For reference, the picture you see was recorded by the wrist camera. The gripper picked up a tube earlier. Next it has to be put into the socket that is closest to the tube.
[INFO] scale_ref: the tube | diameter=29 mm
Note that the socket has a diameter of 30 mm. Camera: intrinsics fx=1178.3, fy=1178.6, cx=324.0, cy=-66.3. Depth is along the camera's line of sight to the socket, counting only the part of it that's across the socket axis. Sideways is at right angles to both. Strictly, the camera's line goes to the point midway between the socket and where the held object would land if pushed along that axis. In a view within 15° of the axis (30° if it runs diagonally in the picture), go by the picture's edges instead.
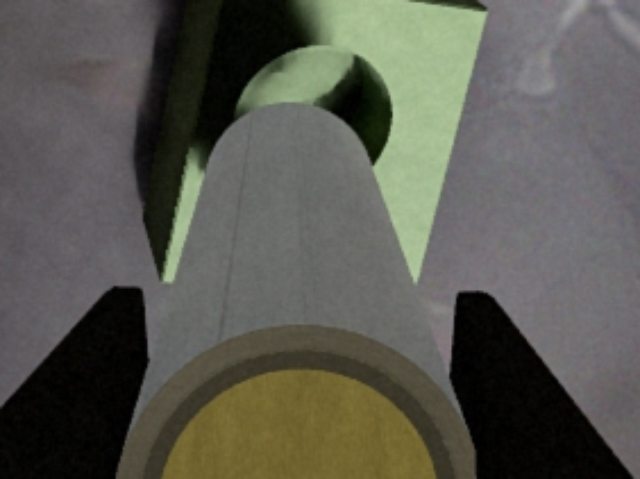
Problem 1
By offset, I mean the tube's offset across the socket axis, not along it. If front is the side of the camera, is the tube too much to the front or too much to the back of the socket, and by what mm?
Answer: Too much to the back, 2 mm.
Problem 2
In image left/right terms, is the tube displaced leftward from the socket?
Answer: Yes
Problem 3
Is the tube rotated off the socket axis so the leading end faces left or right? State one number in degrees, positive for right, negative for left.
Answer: +5
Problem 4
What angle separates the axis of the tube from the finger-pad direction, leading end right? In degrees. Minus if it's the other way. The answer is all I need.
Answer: -2
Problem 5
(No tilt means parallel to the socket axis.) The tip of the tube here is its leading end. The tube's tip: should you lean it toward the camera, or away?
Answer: toward
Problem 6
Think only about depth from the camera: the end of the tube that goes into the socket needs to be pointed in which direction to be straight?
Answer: Toward the camera
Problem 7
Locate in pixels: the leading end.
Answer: (289, 186)
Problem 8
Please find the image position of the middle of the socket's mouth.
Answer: (313, 124)
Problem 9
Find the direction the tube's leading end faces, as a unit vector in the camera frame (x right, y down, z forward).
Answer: [-0.04, -0.02, 1.00]
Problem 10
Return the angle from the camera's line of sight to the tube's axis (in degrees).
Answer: 13°
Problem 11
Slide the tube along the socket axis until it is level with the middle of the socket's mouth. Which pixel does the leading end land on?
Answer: (274, 159)
